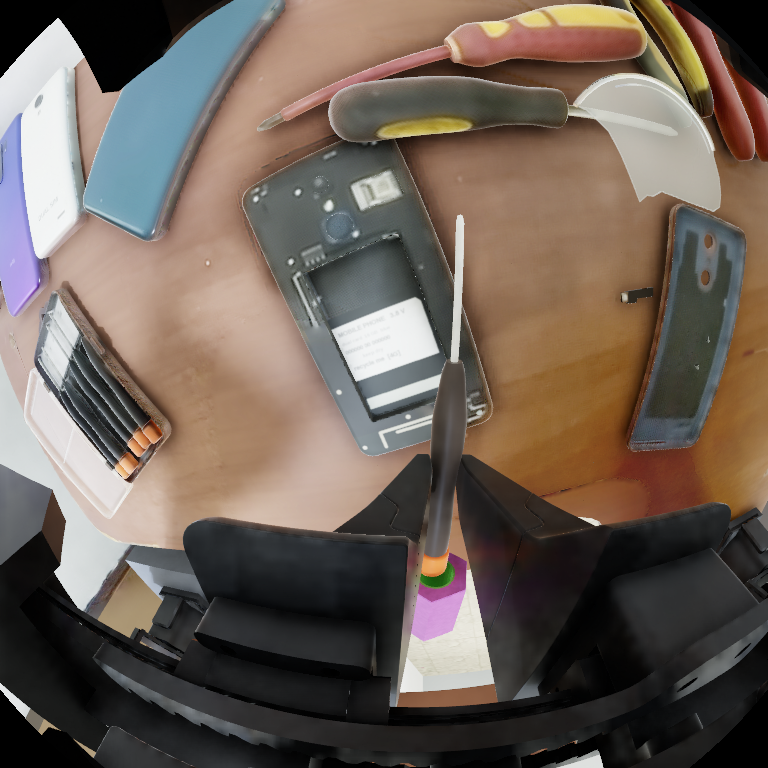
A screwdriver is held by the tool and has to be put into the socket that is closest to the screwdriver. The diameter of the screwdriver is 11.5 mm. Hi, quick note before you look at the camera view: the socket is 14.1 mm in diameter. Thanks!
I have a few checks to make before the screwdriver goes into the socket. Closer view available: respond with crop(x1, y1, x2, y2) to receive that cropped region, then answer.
crop(370, 500, 500, 630)
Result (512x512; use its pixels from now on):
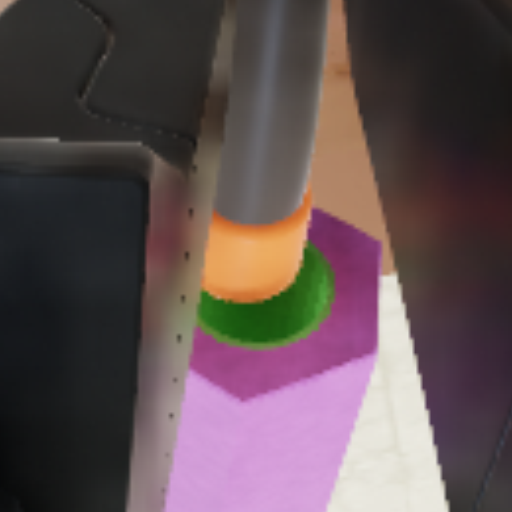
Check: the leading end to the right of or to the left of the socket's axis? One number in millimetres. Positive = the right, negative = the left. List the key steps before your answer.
Leading end at (242, 263), socket at (257, 285)
Gap along the axis ≈ 0.4 mm
Pushed straight in, it lands at (241, 265)
Its miss has a component of 18.5 px to the left
Scale that way ≈ 9.95 px/mm
Offset = 18.5 / 9.95 = 1.9 mm
=> -1.9
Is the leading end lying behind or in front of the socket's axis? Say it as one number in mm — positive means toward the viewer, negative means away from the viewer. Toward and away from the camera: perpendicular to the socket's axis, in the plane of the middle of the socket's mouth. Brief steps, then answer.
Leading end at (242, 263), socket at (257, 285)
Gap along the axis ≈ 0.4 mm
Pushed straight in, it lands at (241, 265)
Its miss has a component of 17.4 px away from the viewer
Scale that way ≈ 7.83 px/mm
Offset = 17.4 / 7.83 = 2.2 mm
=> -2.2
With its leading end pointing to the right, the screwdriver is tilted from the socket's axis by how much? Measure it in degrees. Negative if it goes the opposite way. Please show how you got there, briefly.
Leading end at (242, 263)
30 mm back along its center line: (271, 59)
If it were straight, that would be at (269, 65)
The difference has a component of 1.0 px to the right
At about 11.56 px/mm, that's 1.0 / 11.56 = 0.1 mm
Its back end leans asin(0.1 / 30) = 0° that way
=> 0
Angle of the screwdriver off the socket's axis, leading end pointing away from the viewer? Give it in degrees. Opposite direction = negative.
-2
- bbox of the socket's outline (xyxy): [186, 230, 328, 343]
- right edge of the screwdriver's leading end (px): (298, 270)
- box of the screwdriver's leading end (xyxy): [184, 220, 299, 308]
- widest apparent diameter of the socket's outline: 142 px
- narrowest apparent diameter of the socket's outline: 111 px
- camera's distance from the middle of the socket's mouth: 14.0 cm
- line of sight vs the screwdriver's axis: 37 degrees
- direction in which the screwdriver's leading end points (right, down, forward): [0.00, 0.93, 0.38]
